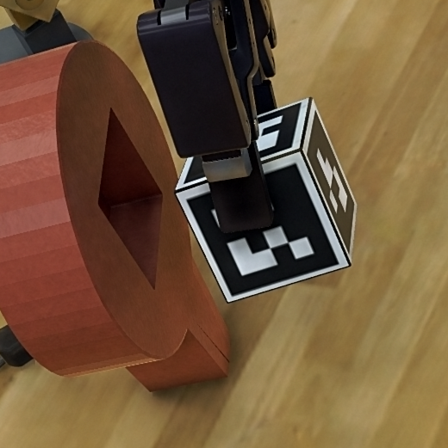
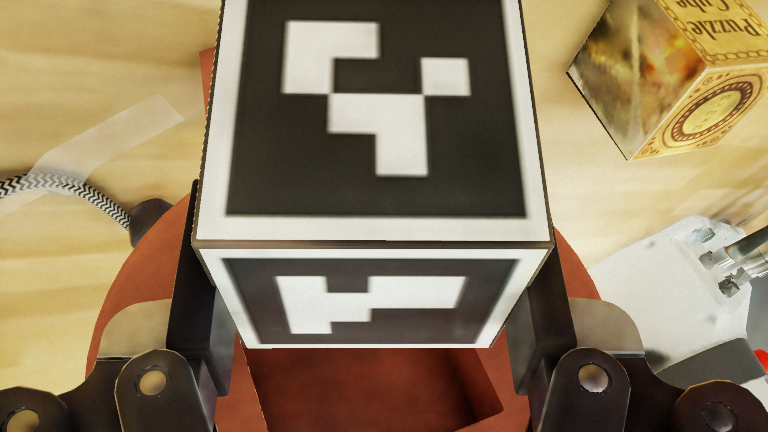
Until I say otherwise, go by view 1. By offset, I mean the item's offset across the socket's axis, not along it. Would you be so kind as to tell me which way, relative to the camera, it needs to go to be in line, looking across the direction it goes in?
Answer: Toward the camera

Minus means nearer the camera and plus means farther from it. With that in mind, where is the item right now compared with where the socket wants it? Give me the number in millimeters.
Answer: +6 mm

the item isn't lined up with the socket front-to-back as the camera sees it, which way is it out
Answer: back, away from the camera

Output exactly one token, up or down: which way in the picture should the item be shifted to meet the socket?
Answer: up

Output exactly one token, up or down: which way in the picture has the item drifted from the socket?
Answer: down

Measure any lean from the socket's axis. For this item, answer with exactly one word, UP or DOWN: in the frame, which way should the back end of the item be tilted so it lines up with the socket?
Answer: DOWN

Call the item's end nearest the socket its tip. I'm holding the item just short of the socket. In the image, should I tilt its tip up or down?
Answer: Up

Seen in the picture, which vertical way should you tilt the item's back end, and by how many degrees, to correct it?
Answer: Down, 5°
